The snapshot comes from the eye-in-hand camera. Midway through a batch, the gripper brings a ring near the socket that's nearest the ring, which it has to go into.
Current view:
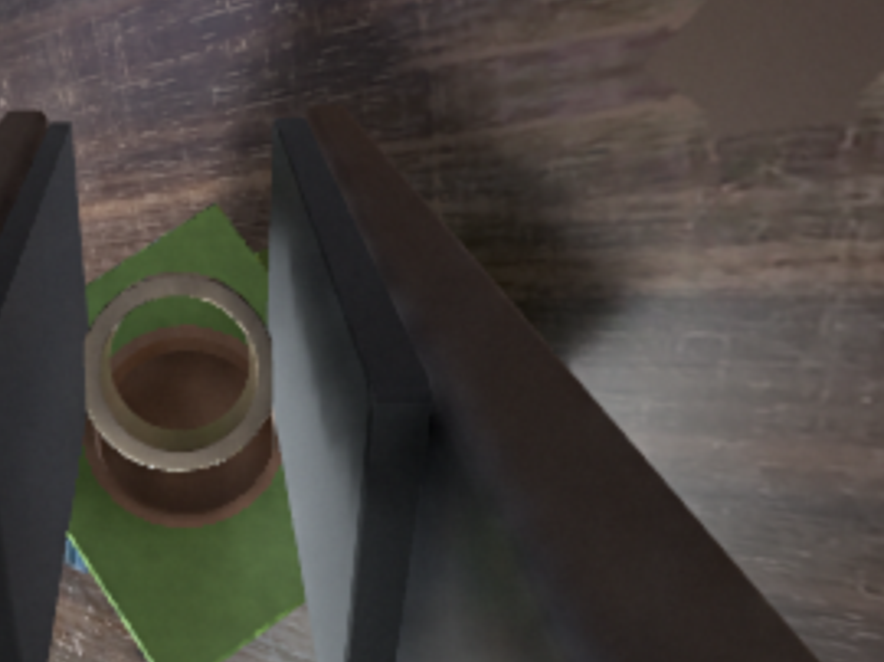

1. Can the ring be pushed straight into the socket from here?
Not yet. Tilt the ring's back end 24 deg toward the top of the picture, pivoting on its leading end. Then push it straight in.
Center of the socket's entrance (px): (185, 423)
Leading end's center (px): (180, 361)
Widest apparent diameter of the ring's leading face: 179 px
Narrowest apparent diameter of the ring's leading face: 176 px
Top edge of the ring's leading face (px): (180, 270)
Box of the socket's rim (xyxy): [94, 337, 276, 515]
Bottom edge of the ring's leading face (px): (179, 448)
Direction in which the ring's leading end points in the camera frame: [-0.02, -0.15, 0.99]
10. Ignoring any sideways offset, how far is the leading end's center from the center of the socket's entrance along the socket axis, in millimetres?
Unclear from nearly end-on: probably 21 to 34 mm. A side view would settle it.
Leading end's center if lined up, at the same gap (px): (178, 374)
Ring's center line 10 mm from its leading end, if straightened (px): (176, 333)
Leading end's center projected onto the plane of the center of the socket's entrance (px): (186, 412)
